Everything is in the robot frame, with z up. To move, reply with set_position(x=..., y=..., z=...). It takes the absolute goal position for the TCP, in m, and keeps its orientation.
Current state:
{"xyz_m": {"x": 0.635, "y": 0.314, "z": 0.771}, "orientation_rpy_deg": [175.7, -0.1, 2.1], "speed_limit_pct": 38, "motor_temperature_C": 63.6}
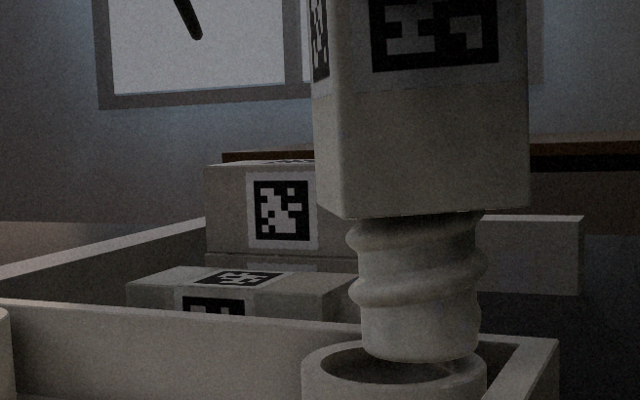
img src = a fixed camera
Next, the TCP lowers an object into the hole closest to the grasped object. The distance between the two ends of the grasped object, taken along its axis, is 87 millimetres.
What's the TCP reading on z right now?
0.771
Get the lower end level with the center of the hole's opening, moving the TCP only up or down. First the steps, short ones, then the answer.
Now at {"x": 0.635, "y": 0.314, "z": 0.771}
Move by {"x": 0.000, "y": 0.000, "z": -0.002}
x: 0.635 + 0.000 = 0.635
y: 0.314 + 0.000 = 0.314
z: 0.771 - 0.002 = 0.769
Answer: set_position(x=0.635, y=0.314, z=0.769)
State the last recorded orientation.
[175.7, -0.1, 2.1]
